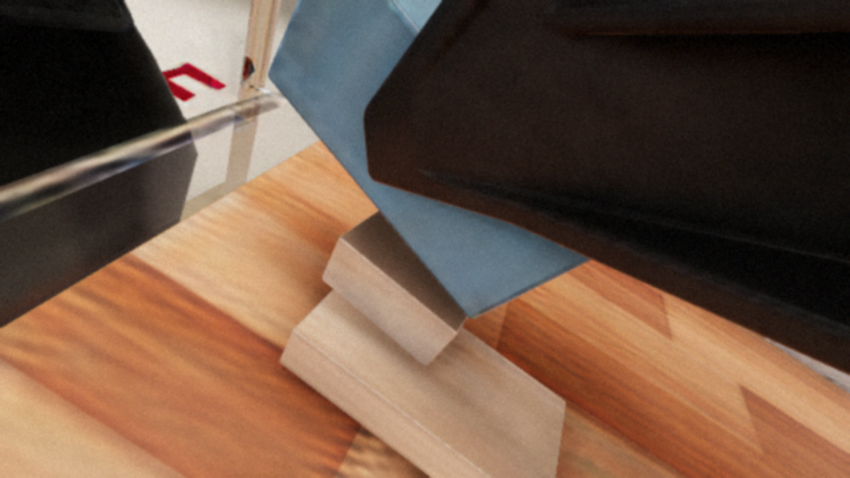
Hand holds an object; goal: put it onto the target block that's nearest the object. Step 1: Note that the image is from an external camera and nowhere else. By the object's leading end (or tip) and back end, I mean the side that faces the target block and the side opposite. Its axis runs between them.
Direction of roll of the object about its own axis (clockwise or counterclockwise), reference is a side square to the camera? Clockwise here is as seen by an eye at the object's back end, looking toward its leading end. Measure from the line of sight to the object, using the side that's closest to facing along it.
Clockwise
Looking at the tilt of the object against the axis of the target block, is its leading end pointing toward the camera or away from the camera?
Away
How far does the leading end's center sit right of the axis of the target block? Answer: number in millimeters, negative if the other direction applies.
-13
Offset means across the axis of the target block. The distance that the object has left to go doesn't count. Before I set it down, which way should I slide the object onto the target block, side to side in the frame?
Right
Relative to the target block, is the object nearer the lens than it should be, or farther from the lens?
Farther
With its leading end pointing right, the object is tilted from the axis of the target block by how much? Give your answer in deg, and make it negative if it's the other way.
-13.3
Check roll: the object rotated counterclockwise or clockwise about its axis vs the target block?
Clockwise
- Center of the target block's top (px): [431, 248]
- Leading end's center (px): [406, 177]
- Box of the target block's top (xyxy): [337, 185, 506, 335]
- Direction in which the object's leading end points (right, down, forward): [-0.58, 0.47, 0.66]
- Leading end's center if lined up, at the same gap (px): [449, 221]
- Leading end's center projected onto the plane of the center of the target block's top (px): [391, 206]
